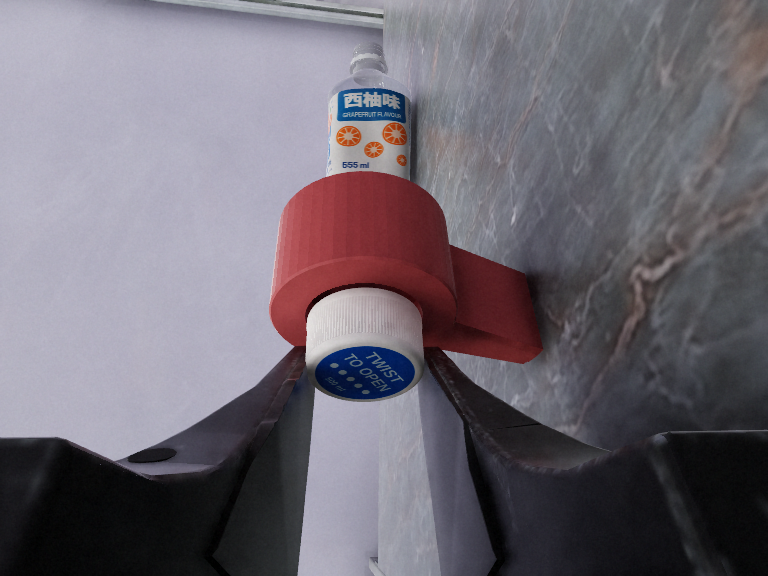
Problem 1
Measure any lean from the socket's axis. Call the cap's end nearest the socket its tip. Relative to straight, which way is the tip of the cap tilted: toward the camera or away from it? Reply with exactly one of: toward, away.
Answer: away

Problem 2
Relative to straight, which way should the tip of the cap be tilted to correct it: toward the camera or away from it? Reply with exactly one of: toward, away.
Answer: toward

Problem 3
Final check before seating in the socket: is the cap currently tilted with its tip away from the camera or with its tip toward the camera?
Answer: It is tilted with its tip 4° away from the camera.
